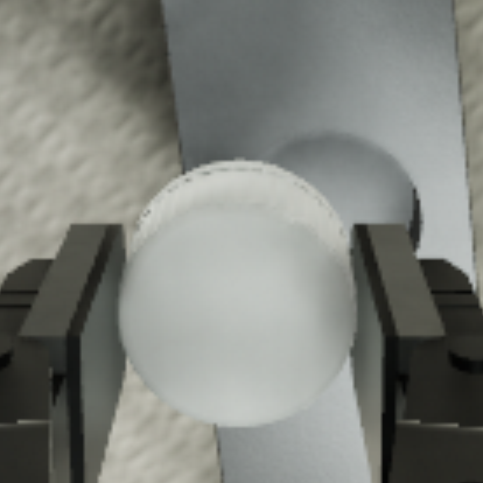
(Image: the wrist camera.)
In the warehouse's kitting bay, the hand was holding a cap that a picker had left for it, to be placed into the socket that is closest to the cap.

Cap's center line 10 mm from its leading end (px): (238, 294)

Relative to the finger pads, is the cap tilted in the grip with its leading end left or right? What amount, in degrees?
0°
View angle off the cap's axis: 21°
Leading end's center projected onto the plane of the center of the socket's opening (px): (242, 196)
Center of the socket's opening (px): (325, 223)

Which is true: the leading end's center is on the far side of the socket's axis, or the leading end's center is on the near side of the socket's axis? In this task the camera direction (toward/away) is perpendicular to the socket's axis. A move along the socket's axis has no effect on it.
Near side

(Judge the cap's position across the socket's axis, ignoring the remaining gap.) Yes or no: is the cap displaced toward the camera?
Yes
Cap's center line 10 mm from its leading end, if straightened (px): (238, 296)

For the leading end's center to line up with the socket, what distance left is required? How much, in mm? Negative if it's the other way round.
-13.9
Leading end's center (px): (239, 267)
